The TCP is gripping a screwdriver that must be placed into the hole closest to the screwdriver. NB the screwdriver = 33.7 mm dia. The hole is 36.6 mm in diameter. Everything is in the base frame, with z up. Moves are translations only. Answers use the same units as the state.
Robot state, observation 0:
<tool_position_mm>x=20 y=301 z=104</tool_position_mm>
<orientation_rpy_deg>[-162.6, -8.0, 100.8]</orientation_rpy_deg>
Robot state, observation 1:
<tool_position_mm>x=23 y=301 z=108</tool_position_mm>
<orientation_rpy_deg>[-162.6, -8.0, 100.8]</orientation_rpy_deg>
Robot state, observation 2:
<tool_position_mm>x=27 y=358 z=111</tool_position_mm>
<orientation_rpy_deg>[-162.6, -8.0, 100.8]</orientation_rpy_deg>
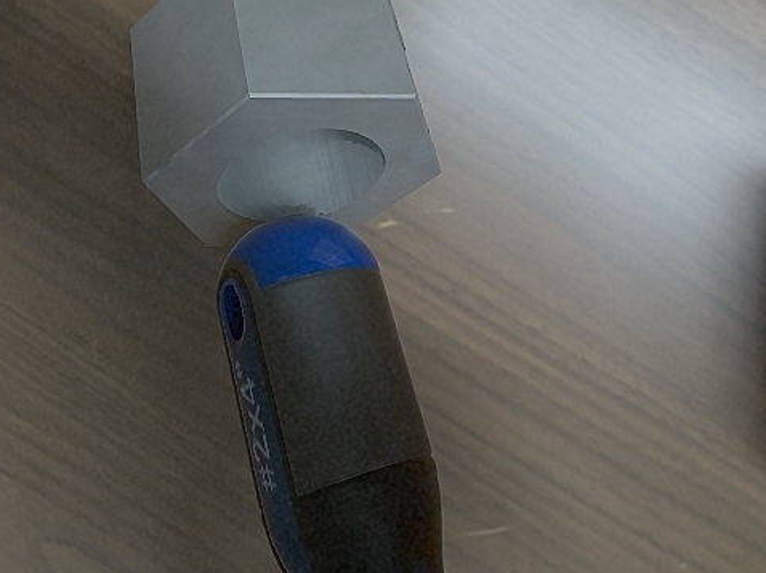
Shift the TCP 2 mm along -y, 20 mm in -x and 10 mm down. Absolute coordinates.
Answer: x=7 y=356 z=101
